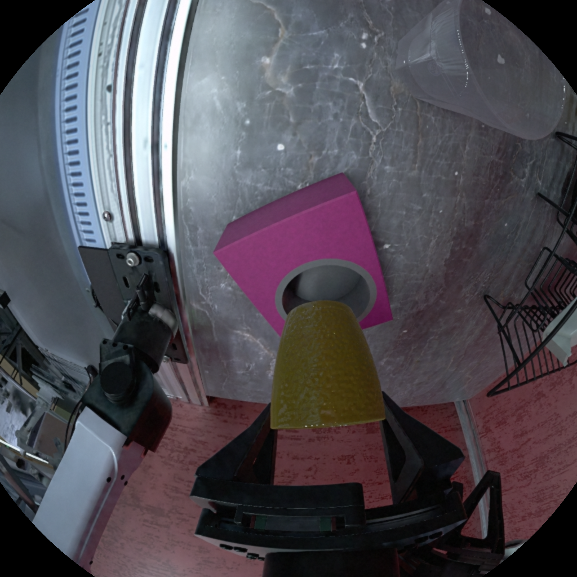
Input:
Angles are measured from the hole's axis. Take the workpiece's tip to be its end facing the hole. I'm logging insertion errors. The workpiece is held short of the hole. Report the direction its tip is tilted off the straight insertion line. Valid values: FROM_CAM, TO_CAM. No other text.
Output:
TO_CAM
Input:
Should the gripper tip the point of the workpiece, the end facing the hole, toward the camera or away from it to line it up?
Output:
Away from it
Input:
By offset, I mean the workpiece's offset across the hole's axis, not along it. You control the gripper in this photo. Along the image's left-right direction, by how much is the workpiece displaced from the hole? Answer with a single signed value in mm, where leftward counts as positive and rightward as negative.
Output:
+7 mm
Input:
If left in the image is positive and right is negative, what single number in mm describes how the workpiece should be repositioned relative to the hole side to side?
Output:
-7 mm
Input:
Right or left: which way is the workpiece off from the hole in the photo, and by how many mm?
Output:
Left, 7 mm
